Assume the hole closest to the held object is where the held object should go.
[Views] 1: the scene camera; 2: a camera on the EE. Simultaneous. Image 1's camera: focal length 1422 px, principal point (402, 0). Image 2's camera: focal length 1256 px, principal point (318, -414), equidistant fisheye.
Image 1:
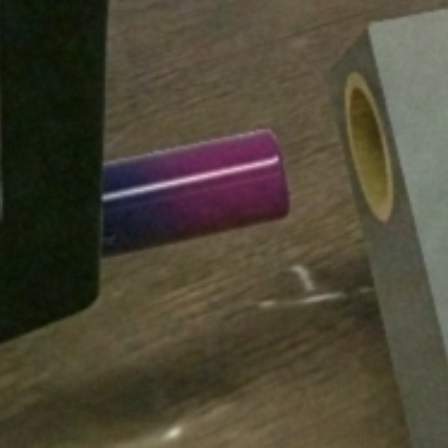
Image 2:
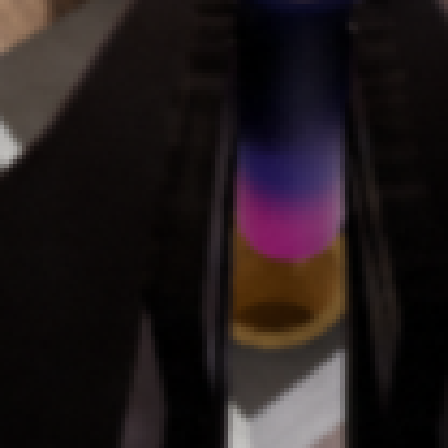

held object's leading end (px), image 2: (289, 217)
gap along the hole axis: 10 mm
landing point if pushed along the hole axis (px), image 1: (364, 154)
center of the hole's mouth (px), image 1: (368, 146)
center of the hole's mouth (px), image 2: (272, 272)
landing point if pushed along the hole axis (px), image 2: (289, 253)
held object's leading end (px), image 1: (281, 172)
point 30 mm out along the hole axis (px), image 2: (268, 142)
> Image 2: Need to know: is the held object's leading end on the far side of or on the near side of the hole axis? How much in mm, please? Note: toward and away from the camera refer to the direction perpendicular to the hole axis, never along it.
far side, 2 mm
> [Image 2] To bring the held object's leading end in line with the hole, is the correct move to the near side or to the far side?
near side
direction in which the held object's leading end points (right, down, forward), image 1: [0.95, -0.18, 0.25]
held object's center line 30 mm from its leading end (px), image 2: (296, 57)
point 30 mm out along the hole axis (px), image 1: (98, 204)
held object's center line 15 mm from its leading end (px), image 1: (147, 202)
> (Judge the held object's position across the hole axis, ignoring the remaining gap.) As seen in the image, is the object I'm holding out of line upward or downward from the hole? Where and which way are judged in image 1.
downward
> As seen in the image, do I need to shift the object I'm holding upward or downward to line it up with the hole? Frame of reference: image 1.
upward
